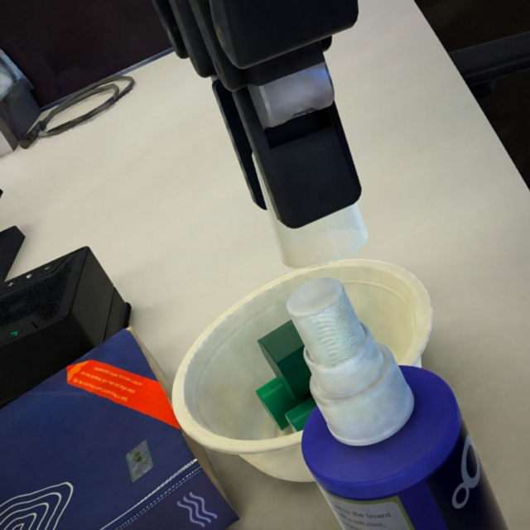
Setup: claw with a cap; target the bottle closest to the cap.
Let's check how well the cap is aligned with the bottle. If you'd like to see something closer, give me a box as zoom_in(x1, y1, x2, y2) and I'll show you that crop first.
zoom_in(250, 200, 420, 370)
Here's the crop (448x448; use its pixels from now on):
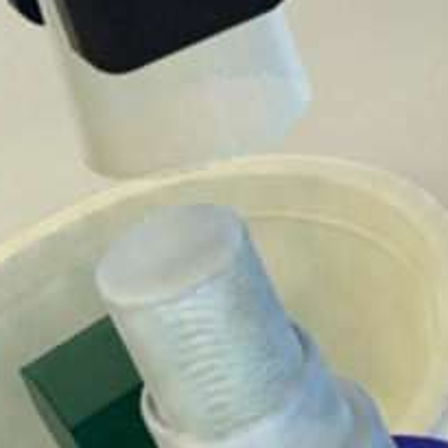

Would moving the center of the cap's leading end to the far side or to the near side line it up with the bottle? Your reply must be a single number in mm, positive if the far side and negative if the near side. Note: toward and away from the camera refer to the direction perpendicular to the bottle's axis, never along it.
-1

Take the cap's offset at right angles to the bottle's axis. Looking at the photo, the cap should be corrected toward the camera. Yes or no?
Yes

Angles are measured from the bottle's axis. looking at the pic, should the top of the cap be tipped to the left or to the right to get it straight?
left

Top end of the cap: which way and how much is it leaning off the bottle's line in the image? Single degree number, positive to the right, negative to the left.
7°

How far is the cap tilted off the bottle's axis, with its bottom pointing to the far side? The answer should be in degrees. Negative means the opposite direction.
-7

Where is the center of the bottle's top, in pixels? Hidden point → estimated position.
[167, 249]

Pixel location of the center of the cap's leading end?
[196, 125]

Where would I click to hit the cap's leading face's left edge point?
[84, 163]

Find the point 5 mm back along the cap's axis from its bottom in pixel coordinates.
[182, 81]

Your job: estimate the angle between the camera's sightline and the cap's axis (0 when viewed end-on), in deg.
69 deg

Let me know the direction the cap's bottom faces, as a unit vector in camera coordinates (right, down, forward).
[0.31, 0.88, 0.35]

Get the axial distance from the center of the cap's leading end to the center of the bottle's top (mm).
12 mm

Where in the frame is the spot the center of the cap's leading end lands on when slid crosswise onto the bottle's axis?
[124, 163]

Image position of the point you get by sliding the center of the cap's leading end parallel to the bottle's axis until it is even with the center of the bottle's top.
[237, 211]
